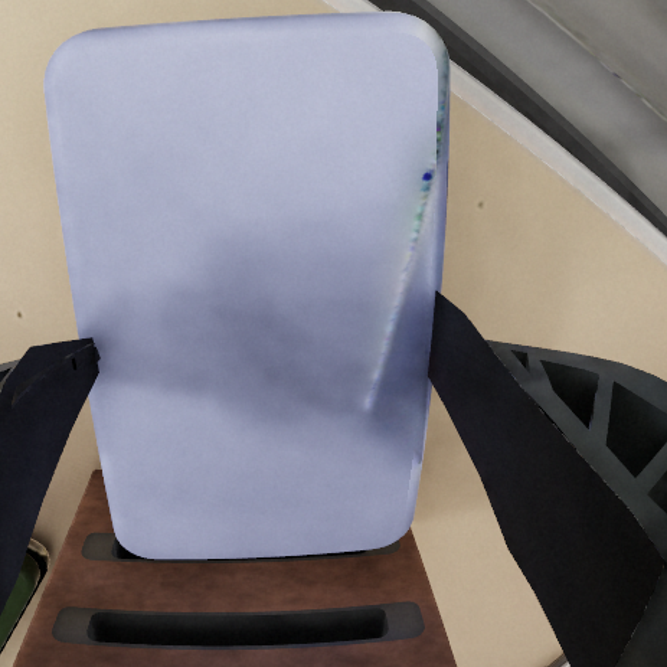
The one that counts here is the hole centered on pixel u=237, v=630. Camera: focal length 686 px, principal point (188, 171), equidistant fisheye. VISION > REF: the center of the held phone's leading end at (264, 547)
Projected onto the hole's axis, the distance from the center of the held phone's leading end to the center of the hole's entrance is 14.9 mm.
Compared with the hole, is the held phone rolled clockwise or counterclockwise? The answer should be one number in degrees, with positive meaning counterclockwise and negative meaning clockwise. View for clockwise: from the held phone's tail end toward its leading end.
+1
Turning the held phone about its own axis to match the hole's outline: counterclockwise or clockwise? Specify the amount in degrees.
1° clockwise
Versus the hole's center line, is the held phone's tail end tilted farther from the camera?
No
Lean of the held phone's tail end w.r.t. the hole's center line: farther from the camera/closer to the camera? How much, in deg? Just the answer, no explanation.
10° closer
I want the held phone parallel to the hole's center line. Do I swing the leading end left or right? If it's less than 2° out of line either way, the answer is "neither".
neither
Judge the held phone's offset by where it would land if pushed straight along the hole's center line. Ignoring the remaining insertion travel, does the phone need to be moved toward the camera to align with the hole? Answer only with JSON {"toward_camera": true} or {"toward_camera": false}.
{"toward_camera": true}
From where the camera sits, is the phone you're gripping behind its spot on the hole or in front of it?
Behind
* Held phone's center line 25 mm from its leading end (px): (263, 468)
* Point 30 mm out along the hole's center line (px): (233, 529)
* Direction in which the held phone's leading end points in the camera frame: [0.07, 0.96, 0.28]
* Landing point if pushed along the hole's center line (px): (264, 594)
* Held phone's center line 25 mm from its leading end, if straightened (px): (262, 457)
